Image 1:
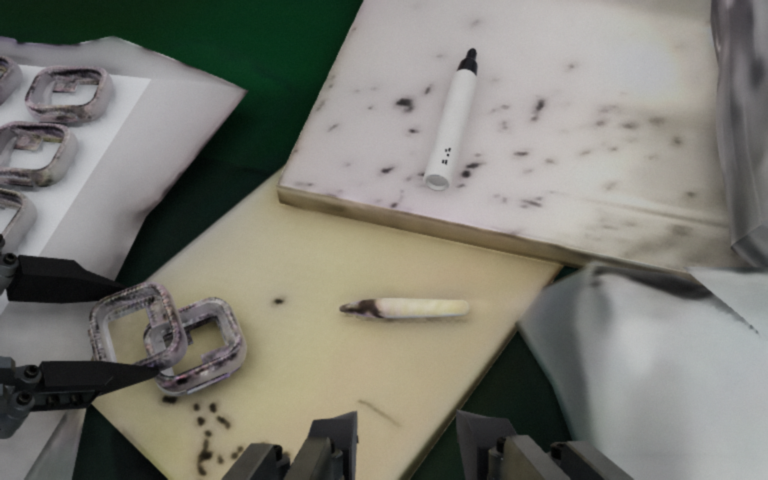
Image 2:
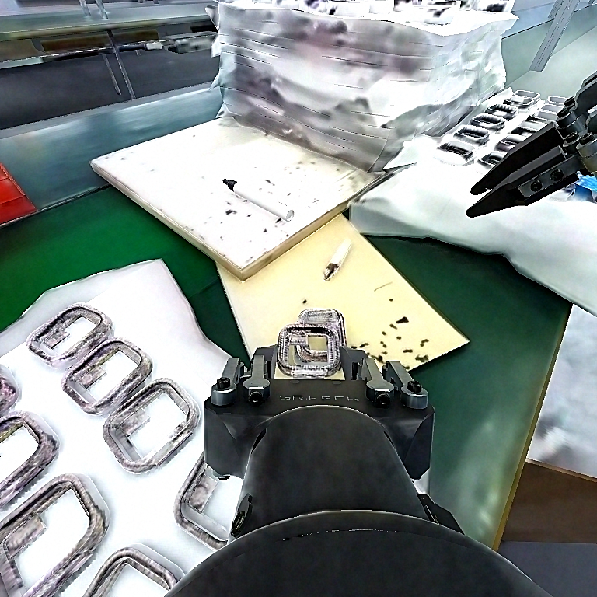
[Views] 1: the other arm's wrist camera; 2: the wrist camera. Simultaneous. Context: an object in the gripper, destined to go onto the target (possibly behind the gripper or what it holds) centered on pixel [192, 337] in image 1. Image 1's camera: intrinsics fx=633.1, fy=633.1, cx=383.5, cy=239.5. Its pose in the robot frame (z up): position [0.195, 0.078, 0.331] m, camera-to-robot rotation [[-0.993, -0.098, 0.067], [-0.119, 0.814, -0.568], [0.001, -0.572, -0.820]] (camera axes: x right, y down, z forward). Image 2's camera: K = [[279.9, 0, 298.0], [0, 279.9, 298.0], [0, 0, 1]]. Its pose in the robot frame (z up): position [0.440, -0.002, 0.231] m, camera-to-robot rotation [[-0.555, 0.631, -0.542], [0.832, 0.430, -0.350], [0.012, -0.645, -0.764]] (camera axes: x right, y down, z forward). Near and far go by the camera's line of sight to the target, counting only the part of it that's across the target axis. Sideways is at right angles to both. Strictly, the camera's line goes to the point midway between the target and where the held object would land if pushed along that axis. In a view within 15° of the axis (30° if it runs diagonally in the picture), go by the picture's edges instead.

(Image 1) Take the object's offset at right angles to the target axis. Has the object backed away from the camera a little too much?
Yes
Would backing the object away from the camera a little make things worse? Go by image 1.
Yes
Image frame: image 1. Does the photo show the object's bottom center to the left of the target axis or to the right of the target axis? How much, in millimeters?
Left, 20.7 mm
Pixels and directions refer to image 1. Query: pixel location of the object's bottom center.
[141, 335]
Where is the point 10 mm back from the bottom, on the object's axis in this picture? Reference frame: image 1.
[135, 327]
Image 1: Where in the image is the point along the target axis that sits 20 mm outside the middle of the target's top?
[182, 319]
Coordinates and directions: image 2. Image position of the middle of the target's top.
[321, 329]
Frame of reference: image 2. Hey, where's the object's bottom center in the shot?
[308, 352]
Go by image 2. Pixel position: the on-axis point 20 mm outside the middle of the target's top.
[323, 316]
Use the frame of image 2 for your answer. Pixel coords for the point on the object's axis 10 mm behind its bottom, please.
[308, 346]
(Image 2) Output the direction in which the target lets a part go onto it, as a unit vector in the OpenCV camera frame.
[-0.01, 0.65, 0.76]
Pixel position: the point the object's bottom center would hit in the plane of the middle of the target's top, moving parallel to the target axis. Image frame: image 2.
[308, 353]
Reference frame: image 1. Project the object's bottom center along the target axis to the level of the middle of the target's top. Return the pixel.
[142, 336]
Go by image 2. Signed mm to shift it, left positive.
-9.3 mm
